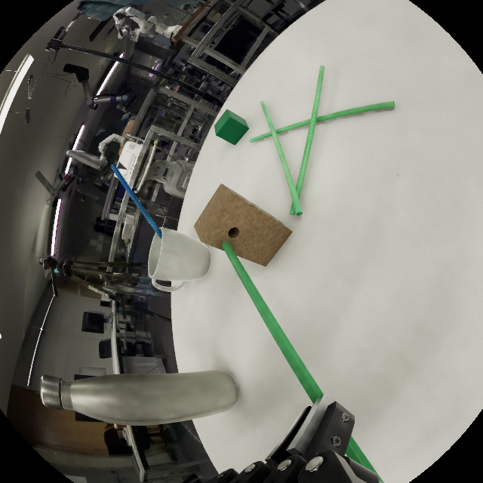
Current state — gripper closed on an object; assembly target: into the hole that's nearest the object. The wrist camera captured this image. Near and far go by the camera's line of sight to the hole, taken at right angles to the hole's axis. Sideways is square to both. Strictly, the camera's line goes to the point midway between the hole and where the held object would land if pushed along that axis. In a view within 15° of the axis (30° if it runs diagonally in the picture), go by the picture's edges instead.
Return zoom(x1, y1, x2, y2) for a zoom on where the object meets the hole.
zoom(160, 190, 260, 290)
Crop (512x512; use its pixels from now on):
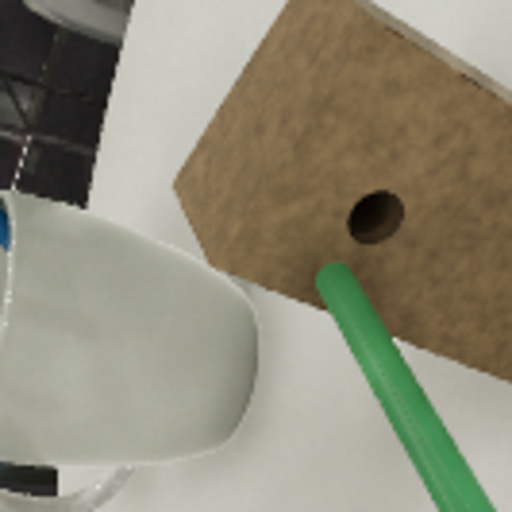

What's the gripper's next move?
Tilt the object's back end 2° to the right and 2° further from the camera, pivoting on its leading end. Shift the object 1.3 cm to the right and 0.5 cm nearer to the camera. Then slide it straight in.
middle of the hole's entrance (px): (376,218)
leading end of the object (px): (333,278)
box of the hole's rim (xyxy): [347, 190, 404, 244]
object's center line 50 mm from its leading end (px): (435,455)
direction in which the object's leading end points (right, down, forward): [-0.37, -0.52, 0.78]
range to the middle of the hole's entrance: 19.0 cm
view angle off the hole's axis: 38°
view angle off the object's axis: 37°
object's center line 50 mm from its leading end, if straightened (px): (451,455)
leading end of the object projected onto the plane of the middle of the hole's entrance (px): (331,276)
